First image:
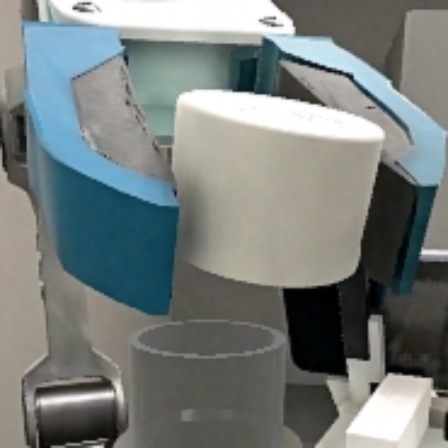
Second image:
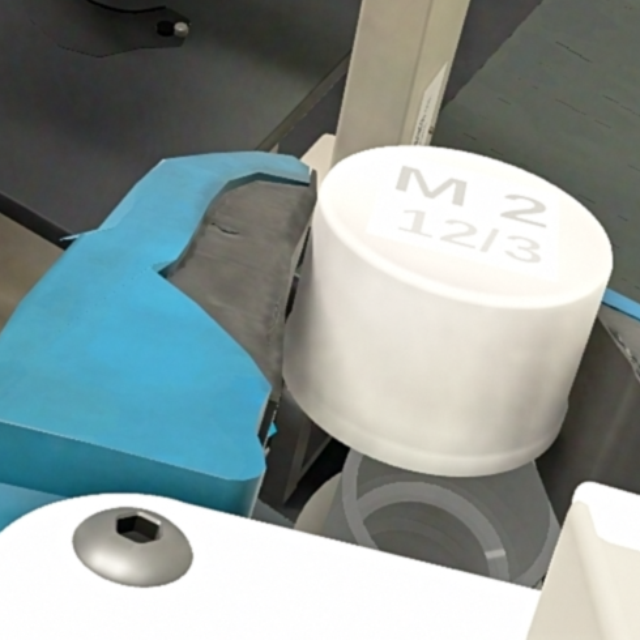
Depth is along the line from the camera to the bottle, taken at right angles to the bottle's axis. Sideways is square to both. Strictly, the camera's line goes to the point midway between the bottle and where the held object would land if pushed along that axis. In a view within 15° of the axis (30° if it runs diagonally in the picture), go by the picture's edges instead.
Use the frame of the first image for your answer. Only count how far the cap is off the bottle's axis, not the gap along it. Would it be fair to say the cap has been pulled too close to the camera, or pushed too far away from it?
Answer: pulled

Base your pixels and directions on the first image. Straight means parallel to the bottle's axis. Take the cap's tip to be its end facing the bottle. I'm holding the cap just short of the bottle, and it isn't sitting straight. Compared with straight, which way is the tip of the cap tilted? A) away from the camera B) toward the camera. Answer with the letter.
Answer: A

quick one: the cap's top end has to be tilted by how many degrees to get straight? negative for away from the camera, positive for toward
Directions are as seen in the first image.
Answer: -16°

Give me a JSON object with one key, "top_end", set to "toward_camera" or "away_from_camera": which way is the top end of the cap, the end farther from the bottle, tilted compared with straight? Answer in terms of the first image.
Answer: {"top_end": "toward_camera"}

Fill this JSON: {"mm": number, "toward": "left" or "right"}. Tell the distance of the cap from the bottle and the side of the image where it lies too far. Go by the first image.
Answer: {"mm": 12, "toward": "right"}

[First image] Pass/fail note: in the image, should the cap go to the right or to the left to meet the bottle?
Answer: To the left

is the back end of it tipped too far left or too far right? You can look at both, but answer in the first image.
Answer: right

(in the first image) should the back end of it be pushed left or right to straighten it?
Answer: left
